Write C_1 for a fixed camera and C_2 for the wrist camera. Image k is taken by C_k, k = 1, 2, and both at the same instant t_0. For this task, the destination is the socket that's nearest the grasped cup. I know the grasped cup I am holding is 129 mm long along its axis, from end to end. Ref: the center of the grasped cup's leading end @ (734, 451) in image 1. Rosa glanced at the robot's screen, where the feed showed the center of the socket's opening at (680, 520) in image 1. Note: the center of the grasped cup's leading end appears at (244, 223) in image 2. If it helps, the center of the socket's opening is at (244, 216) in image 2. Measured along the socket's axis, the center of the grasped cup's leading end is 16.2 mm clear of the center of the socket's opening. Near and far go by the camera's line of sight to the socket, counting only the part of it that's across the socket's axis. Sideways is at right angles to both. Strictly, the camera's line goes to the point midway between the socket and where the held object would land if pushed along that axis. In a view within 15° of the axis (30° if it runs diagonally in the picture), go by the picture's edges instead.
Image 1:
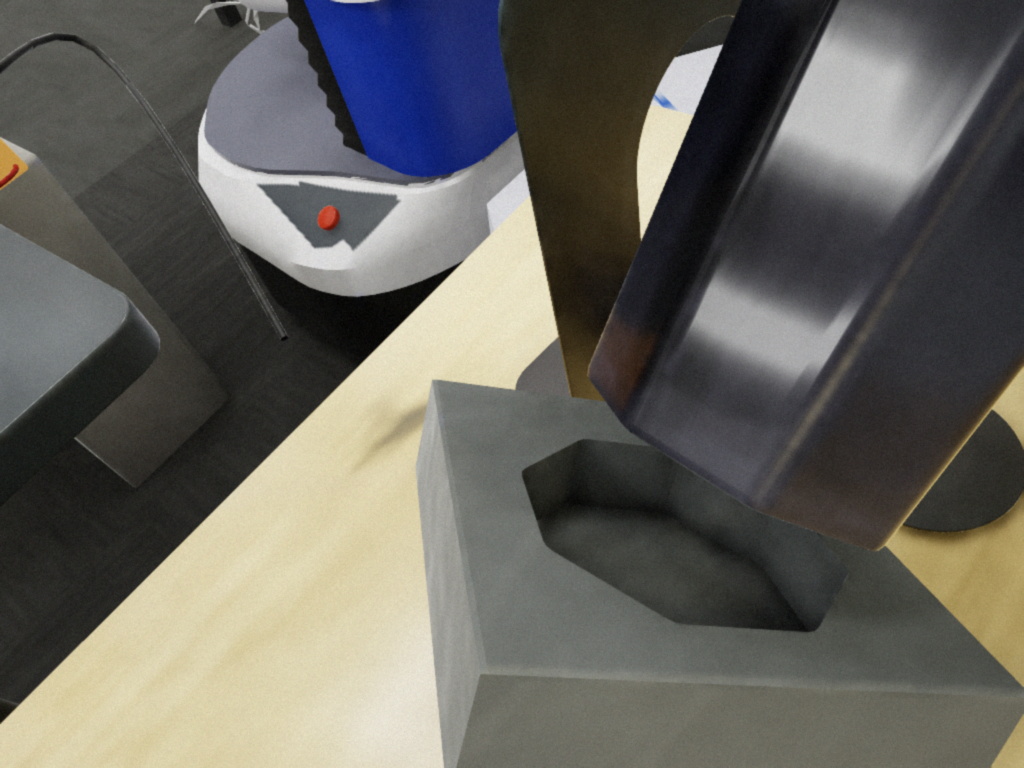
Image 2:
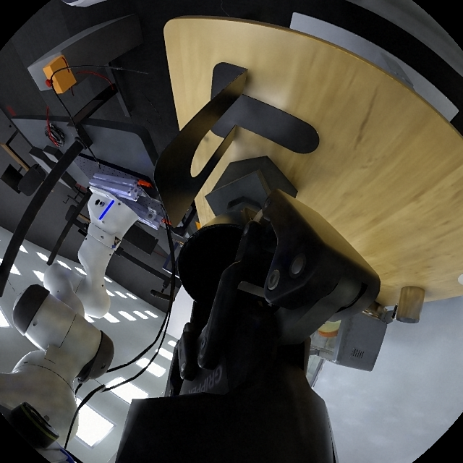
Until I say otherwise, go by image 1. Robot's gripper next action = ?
Swing the grasped cup's tail end 9° left and 9° closer to the camera, pivoting on its leading end. Move the grasped cup 4.5 mm left and 0.9 mm farther from the camera. Then guide it straight in.
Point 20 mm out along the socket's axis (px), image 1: (715, 420)
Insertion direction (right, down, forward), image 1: [-0.21, 0.90, 0.38]
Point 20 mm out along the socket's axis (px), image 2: (240, 223)
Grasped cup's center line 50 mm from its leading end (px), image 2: (240, 236)
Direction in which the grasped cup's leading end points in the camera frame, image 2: [0.15, -0.33, 0.93]
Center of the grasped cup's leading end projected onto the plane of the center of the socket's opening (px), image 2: (247, 218)
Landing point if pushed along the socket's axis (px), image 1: (704, 531)
